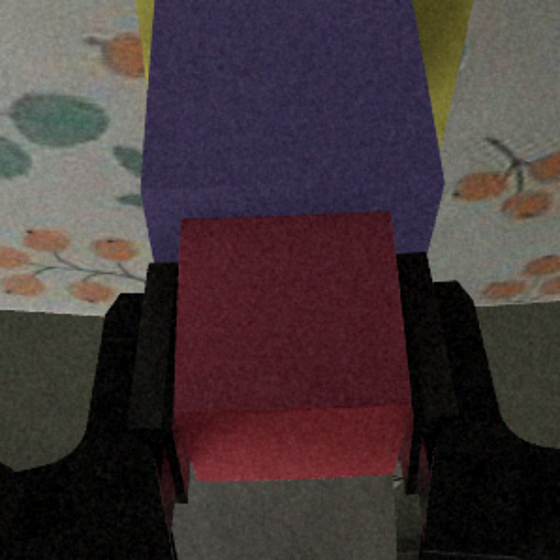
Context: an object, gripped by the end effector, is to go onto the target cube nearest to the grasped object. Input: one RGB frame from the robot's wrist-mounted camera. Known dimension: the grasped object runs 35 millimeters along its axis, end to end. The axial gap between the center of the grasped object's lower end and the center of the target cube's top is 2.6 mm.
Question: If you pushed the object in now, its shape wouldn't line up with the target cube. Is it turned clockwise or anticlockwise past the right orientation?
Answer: It's turned anticlockwise past it.

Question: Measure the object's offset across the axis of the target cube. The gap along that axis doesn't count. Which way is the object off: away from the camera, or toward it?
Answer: toward

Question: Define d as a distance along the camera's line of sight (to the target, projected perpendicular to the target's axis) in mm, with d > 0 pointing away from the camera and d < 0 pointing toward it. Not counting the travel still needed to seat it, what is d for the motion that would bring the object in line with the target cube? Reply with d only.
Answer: 4.4

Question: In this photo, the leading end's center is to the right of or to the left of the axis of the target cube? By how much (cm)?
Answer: left, 0.06 cm

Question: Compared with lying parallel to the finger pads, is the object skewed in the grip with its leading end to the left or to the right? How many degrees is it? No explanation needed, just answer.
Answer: 0 deg

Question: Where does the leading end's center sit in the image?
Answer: (287, 266)

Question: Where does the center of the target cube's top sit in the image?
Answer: (291, 265)

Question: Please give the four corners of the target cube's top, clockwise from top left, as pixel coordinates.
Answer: (138, 190), (447, 182), (411, 321), (165, 328)

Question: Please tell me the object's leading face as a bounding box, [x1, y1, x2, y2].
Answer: [180, 209, 391, 313]

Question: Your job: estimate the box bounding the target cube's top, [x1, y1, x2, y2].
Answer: [138, 182, 447, 328]

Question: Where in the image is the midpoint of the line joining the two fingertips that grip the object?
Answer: (290, 318)

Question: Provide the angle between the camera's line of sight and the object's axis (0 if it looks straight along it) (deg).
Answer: 60 deg

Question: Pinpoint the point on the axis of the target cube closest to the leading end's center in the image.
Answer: (291, 278)

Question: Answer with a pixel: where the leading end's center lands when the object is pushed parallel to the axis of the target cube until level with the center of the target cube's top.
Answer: (287, 253)

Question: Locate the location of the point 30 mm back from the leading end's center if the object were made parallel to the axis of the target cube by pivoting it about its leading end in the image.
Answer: (294, 423)

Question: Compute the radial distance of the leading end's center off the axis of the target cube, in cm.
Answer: 0.44 cm
